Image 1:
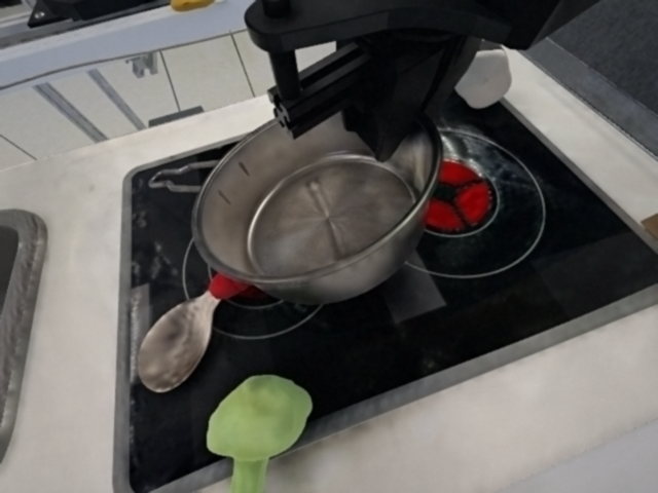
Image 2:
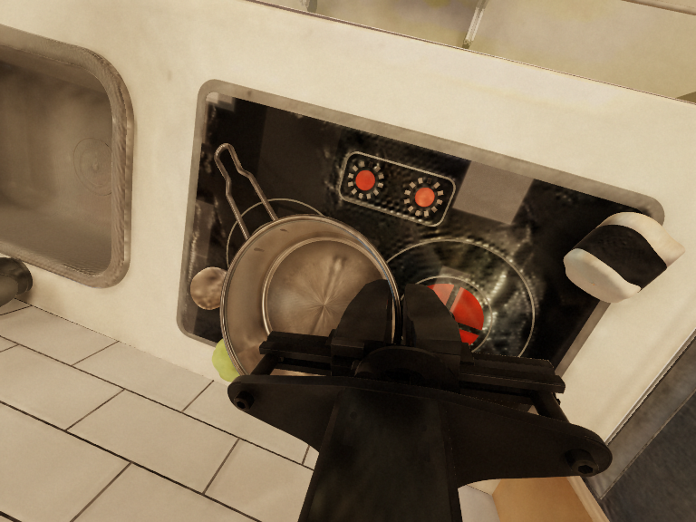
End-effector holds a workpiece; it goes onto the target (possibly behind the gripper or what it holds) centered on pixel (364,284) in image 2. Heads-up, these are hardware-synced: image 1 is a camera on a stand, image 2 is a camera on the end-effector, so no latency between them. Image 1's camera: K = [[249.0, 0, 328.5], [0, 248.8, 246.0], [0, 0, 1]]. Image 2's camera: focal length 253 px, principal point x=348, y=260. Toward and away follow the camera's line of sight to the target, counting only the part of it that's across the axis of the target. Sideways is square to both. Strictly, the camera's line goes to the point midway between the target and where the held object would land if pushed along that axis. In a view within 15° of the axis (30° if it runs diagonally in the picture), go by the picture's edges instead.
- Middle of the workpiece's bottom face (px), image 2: x=324, y=304
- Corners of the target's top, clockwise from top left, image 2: x=206, y=86, x=658, y=211, x=501, y=455, x=181, y=330
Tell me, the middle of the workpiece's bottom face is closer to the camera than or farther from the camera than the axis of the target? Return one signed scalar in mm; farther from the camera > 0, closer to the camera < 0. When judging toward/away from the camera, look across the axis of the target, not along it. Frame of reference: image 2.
15.1
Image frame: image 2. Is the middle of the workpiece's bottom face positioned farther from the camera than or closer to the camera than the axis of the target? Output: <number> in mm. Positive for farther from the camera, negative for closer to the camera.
15.1
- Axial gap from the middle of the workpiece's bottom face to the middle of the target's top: 24.3 mm
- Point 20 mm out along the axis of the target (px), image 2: x=360, y=295
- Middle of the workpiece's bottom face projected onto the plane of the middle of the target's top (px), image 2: x=333, y=290
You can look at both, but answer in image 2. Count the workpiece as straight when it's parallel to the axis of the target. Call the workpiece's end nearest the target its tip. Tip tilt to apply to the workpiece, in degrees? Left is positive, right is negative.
+11°
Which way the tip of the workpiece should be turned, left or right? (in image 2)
It should be turned to the left.
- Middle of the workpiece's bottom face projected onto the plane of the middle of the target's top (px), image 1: x=331, y=241
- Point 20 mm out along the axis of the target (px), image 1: x=355, y=193
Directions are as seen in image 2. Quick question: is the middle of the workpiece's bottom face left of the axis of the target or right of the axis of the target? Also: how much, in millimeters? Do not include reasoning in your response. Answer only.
Left, 16.6 mm
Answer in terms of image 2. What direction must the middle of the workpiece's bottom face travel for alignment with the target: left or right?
Right
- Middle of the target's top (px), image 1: x=354, y=214
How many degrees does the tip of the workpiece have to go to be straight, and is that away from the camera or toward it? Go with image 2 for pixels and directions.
11°, toward the camera
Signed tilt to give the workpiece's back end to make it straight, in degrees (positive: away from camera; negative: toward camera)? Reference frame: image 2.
+11°
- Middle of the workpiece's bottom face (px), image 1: x=328, y=218
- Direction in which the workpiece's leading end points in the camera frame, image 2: [0.27, 0.02, 0.96]
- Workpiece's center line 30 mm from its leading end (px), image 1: x=305, y=169
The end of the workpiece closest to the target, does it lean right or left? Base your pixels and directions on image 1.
It leans right.
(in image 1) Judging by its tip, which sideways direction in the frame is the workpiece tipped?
Right
